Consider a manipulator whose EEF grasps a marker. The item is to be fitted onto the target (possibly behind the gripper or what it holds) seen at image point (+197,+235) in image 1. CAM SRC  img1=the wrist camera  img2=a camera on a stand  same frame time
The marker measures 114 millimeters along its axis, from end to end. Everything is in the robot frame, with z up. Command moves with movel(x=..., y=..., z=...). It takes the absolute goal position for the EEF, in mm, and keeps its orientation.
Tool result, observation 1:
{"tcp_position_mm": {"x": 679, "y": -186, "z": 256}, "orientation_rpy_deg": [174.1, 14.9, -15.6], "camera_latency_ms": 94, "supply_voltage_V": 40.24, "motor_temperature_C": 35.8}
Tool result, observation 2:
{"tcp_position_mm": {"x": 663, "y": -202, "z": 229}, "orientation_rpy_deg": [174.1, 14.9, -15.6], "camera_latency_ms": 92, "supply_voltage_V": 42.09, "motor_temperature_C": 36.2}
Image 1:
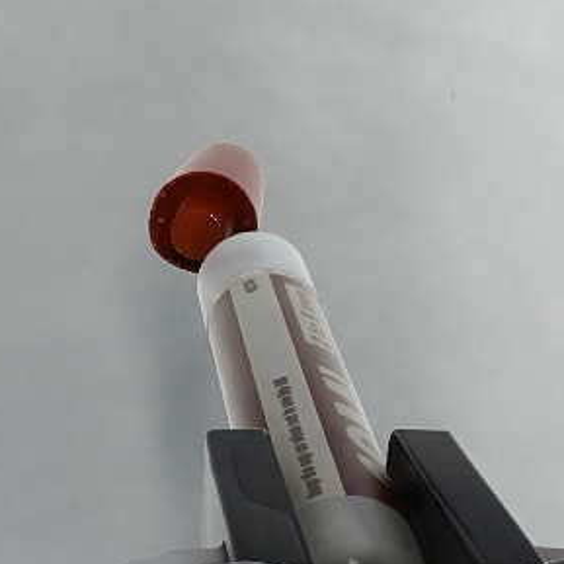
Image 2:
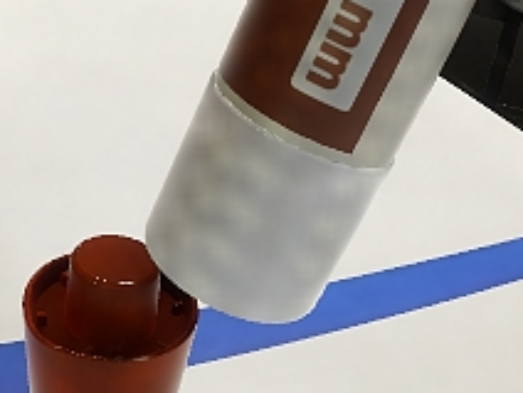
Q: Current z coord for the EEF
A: 229
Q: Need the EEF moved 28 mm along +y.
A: movel(x=663, y=-174, z=229)
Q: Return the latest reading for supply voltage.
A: 42.09 V
